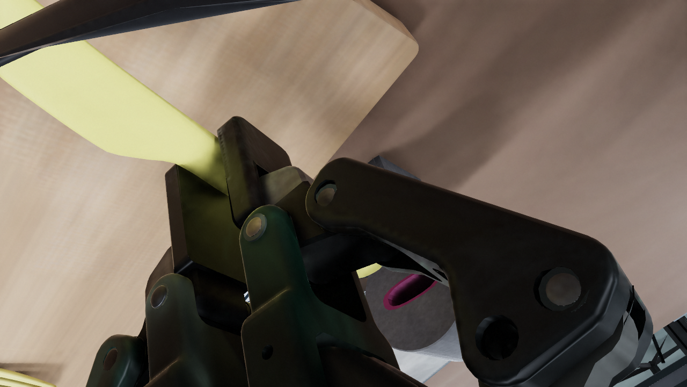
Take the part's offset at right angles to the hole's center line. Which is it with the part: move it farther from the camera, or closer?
Move it closer to the camera, 3.4 mm.
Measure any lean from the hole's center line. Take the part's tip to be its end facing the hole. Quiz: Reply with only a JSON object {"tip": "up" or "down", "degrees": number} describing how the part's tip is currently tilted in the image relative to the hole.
{"tip": "down", "degrees": 10}
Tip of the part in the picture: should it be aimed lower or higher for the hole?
higher
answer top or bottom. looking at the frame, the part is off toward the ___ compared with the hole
top
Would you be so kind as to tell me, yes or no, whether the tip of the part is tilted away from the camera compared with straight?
Yes
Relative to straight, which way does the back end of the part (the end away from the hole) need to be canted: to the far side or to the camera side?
Far side
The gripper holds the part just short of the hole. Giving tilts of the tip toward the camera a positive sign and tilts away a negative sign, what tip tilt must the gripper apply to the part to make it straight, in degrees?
+6°
